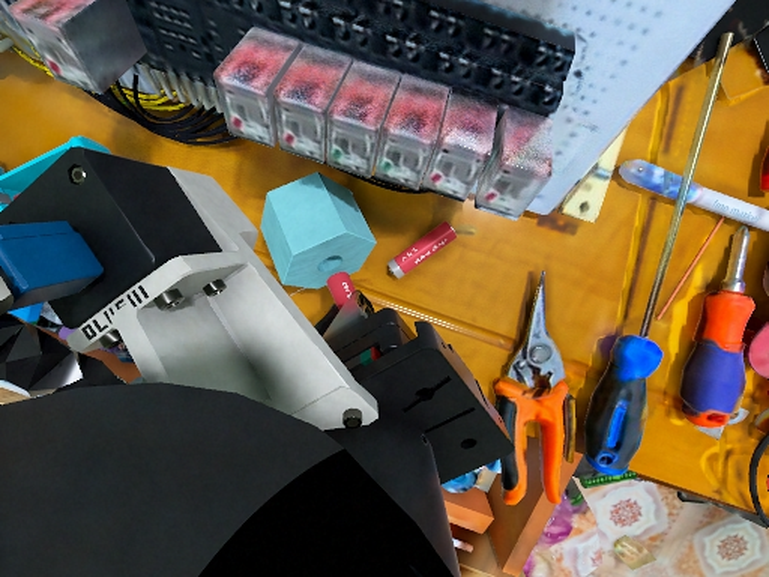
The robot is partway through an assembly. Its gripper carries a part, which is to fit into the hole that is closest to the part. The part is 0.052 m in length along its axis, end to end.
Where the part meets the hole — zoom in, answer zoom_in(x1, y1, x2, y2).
zoom_in(230, 180, 390, 340)
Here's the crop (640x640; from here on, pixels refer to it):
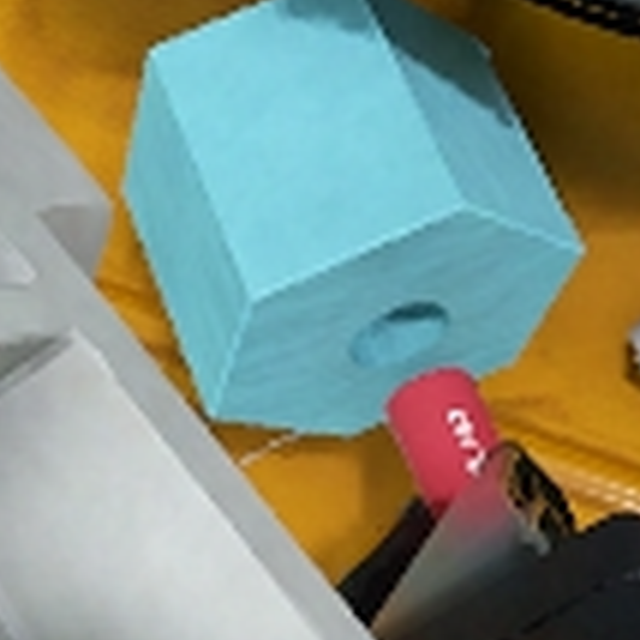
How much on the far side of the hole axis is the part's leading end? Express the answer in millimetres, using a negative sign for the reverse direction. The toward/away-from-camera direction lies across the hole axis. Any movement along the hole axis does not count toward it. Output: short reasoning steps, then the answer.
Leading end at (425,388), hole at (400,335)
Gap along the axis ≈ 5.3 mm
Pushed straight in, it lands at (412,359)
Its miss has a component of 27.5 px further from the camera
Scale that way ≈ 2.99 px/mm
Offset = 27.5 / 2.99 = 9.2 mm
Answer: 9.2
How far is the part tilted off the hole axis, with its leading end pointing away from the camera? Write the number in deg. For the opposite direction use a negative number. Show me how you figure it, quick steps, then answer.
If it were straight, the part would be seen about 65° from end-on
It's seen about 67° from end-on
Its rear end leans 67 - 65 = 2° further from the camera, so its leading end points nearer to the camera
Answer: -2
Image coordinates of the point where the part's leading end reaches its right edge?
(468,369)
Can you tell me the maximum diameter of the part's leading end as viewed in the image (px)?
94 px
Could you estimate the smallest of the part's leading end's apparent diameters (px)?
37 px
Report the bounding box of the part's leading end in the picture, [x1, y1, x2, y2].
[381, 362, 468, 413]
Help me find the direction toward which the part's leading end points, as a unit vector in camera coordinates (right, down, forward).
[-0.43, -0.85, 0.31]
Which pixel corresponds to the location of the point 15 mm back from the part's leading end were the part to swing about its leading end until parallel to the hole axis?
(463,473)
